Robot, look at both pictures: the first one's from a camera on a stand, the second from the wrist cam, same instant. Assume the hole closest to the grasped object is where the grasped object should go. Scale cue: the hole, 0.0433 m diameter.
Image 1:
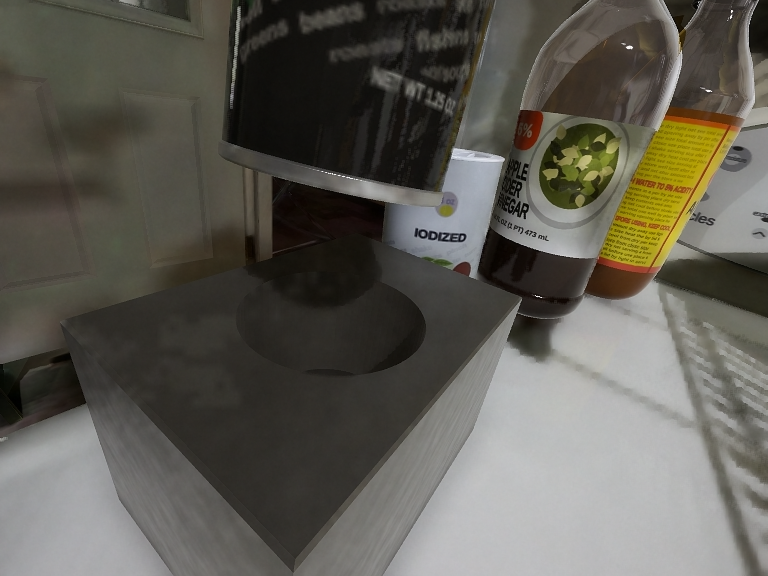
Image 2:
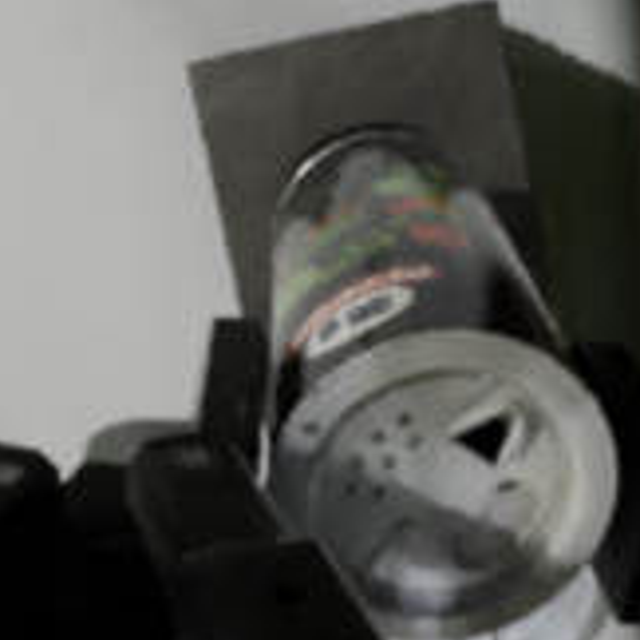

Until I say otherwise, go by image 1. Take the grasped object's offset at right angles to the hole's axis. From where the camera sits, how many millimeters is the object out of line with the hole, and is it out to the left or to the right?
2.3 mm, to the left

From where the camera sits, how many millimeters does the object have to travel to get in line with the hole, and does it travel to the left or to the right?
2.3 mm, to the right

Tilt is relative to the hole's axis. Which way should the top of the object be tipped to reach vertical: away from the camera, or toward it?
toward

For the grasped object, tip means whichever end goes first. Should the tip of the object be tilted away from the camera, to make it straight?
Yes

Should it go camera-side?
No.

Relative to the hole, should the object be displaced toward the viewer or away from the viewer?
Away from the viewer

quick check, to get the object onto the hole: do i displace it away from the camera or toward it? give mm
away from the camera, 2.5 mm

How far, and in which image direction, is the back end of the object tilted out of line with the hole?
6° to the right

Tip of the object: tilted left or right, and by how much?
Left by 6°
